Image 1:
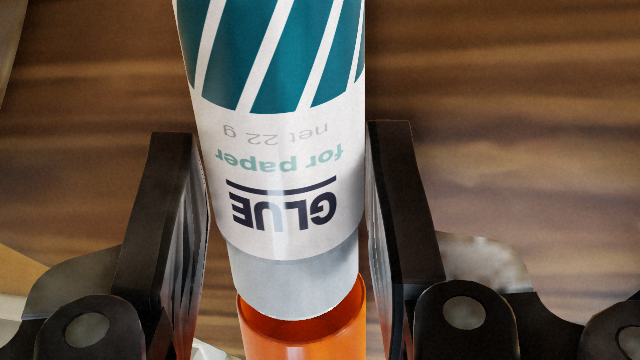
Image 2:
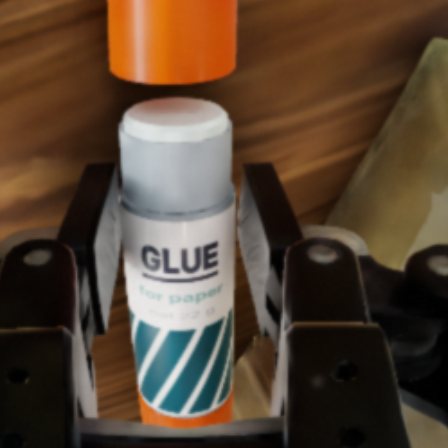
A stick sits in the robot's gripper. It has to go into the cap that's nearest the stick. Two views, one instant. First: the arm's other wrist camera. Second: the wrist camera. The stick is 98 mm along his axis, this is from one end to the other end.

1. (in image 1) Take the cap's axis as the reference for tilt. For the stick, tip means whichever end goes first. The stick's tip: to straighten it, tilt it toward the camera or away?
Toward, by 3°.
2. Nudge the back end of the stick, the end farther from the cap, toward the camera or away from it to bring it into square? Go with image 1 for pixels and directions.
Away from it
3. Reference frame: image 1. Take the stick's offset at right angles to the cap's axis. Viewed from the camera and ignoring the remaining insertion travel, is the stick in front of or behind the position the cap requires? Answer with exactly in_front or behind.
in_front
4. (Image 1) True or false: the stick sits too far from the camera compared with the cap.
False
